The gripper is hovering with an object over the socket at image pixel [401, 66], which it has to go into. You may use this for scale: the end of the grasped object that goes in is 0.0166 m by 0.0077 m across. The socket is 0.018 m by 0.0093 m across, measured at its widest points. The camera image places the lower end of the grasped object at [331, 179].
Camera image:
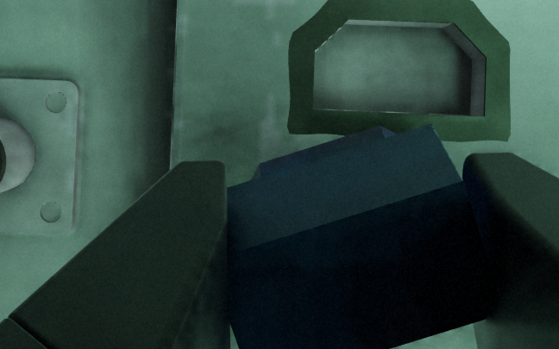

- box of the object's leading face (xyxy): [246, 125, 418, 238]
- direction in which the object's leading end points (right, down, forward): [-0.02, -0.20, 0.98]
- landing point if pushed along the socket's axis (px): [328, 173]
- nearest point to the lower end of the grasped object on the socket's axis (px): [409, 64]

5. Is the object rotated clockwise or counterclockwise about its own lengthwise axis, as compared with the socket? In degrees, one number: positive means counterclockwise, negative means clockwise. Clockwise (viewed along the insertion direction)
22

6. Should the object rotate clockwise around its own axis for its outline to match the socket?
yes

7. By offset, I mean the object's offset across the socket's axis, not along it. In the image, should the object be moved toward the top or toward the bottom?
Top

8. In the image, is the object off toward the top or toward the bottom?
Bottom

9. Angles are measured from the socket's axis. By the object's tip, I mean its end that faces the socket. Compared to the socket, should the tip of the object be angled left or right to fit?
Right.

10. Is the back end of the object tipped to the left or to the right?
right

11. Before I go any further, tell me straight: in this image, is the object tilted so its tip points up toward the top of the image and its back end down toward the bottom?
Yes

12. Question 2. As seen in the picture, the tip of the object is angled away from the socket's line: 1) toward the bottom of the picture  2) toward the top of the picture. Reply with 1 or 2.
2
